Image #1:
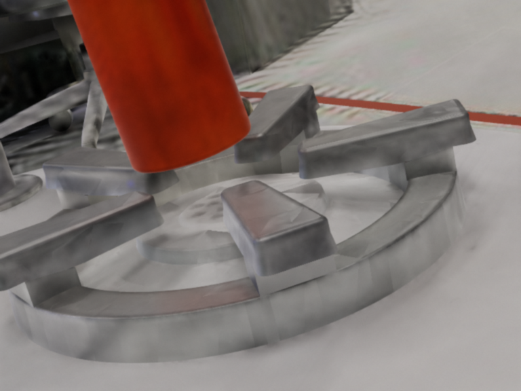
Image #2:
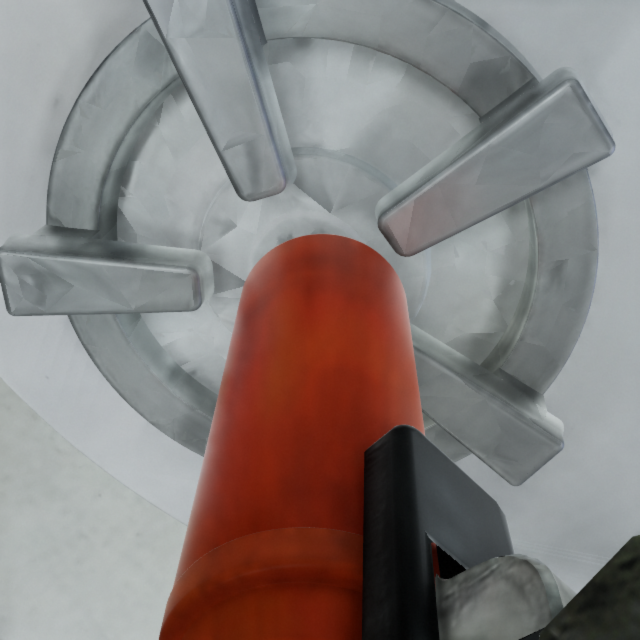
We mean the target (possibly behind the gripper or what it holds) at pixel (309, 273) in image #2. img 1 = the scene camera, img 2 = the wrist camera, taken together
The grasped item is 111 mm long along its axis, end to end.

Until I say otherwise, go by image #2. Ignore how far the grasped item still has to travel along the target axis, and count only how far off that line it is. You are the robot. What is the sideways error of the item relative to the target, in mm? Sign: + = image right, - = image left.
+5.7 mm
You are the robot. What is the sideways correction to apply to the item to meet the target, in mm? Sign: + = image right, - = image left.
-5.7 mm
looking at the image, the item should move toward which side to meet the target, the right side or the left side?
the left side
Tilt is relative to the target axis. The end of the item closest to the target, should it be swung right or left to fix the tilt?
It should be swung right.
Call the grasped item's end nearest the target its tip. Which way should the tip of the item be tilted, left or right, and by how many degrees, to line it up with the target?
Right, 6 degrees
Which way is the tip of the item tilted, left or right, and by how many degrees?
Left, 6 degrees
